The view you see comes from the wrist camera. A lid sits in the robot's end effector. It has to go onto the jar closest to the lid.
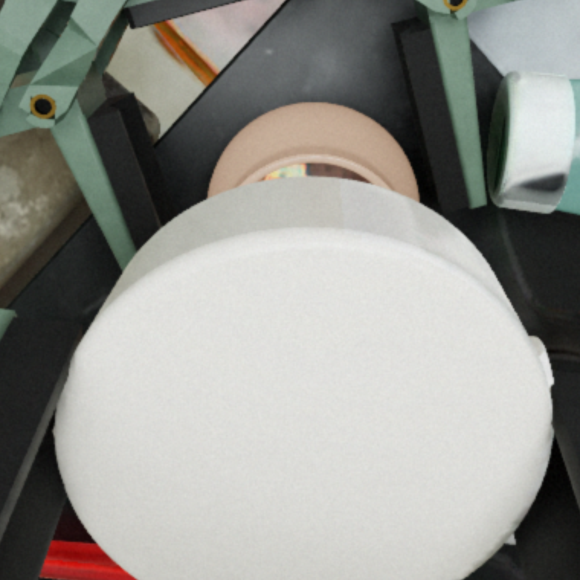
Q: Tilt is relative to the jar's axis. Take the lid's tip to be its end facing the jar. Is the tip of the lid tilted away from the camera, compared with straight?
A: No

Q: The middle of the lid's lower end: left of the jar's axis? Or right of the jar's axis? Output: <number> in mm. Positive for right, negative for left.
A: -0.4

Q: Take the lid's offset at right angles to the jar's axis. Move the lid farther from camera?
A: Yes

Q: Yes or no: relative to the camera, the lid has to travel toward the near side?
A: No

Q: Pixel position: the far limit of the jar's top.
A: x=312, y=342

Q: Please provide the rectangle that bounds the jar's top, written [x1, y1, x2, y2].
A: [215, 154, 410, 340]

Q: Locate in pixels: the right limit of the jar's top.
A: x=412, y=250

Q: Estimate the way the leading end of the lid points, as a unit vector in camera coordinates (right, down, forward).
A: [-0.05, -0.36, 0.93]

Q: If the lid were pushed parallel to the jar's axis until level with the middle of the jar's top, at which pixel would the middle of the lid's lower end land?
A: x=312, y=196
